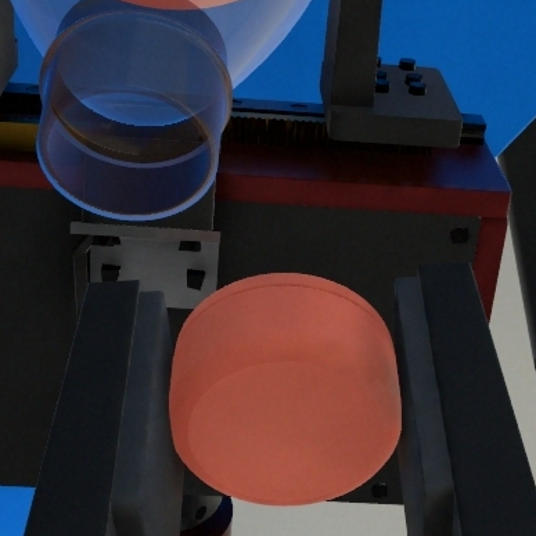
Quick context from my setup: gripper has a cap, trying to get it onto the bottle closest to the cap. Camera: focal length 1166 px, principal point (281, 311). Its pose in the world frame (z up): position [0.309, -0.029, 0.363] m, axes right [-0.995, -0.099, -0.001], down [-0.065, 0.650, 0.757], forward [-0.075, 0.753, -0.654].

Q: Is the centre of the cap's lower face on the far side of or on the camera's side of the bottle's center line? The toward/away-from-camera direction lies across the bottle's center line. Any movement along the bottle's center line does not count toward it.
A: far side
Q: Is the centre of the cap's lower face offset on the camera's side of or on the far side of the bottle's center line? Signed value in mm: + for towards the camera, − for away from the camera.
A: -12.3
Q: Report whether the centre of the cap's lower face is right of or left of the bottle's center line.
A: right
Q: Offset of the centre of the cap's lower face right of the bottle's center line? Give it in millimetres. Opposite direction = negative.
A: +23.1
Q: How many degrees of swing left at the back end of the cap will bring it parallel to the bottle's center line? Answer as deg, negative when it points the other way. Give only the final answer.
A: -0.7
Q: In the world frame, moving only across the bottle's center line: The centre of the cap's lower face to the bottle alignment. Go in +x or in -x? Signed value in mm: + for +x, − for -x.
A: +23.2
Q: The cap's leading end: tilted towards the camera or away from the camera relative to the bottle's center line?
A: away
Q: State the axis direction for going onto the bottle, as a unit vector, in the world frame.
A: [0.00, 0.00, -1.00]
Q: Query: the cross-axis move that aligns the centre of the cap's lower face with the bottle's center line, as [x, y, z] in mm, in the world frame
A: [23.2, -12.1, 0.0]
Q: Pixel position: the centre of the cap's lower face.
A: (284, 356)
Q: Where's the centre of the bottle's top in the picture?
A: (127, 156)
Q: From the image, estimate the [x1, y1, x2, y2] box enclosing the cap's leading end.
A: [175, 269, 393, 434]
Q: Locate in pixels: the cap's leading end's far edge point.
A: (274, 434)
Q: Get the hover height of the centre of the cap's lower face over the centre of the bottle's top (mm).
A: 24.4 mm
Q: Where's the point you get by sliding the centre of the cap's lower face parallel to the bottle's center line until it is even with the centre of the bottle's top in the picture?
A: (284, 229)
